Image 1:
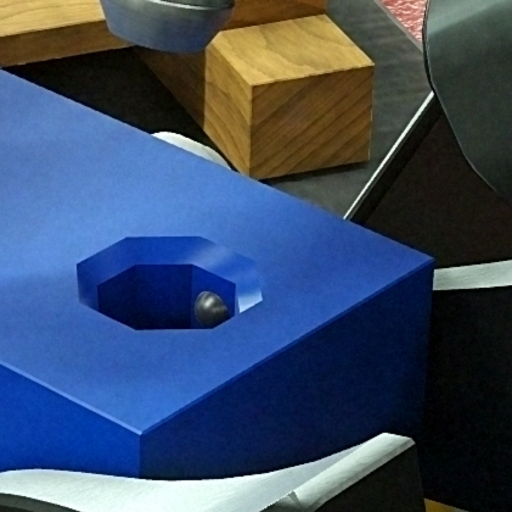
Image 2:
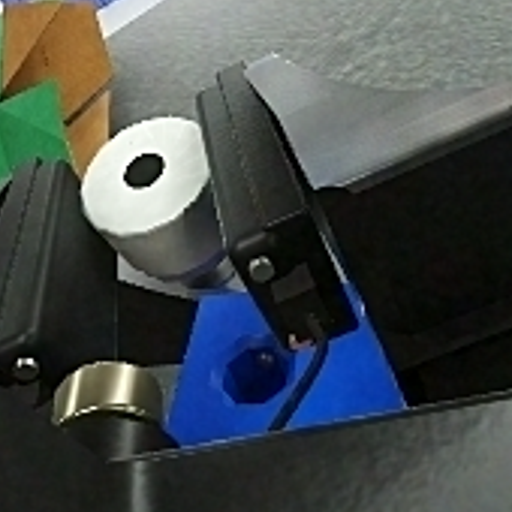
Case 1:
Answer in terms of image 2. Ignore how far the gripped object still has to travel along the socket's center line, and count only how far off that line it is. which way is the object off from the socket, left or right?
right
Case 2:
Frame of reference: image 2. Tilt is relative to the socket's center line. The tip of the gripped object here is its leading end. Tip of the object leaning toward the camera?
No
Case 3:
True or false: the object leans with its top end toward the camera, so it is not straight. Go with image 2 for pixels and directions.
True
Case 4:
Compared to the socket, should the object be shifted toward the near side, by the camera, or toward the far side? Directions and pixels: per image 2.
Toward the near side, 2.2 mm.
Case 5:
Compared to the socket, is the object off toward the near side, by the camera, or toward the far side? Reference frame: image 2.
Toward the far side, 2.2 mm.
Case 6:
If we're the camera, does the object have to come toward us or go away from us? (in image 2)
toward us
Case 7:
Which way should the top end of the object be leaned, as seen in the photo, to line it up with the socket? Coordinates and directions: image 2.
Right
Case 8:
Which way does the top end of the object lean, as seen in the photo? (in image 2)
Left
